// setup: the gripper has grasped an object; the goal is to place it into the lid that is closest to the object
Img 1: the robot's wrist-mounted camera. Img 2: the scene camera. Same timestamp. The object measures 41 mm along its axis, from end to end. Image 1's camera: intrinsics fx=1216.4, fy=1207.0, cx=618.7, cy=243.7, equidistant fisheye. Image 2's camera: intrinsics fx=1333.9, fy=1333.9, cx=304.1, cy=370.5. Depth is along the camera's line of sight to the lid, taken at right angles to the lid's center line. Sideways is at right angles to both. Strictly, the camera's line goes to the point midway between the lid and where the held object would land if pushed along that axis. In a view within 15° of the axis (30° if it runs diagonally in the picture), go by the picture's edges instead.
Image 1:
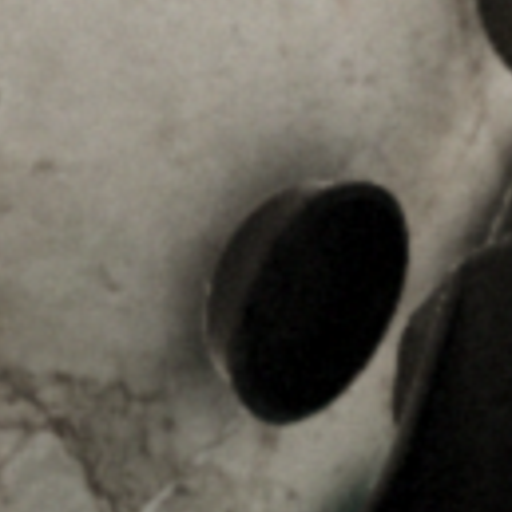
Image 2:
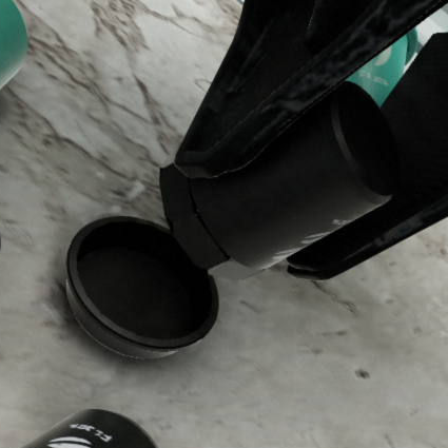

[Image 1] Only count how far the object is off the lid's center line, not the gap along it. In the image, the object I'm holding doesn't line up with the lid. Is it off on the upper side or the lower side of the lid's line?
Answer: upper
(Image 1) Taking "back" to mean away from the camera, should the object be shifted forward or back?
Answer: back
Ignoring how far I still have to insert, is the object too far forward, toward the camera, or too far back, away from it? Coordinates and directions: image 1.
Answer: It's too far forward.
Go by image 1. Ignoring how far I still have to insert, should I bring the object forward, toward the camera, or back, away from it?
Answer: I should bring it back.
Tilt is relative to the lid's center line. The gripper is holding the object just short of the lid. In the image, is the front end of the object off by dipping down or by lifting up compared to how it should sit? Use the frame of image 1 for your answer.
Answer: down
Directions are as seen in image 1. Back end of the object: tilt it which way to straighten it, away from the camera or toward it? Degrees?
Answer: Away from the camera, 24.9°
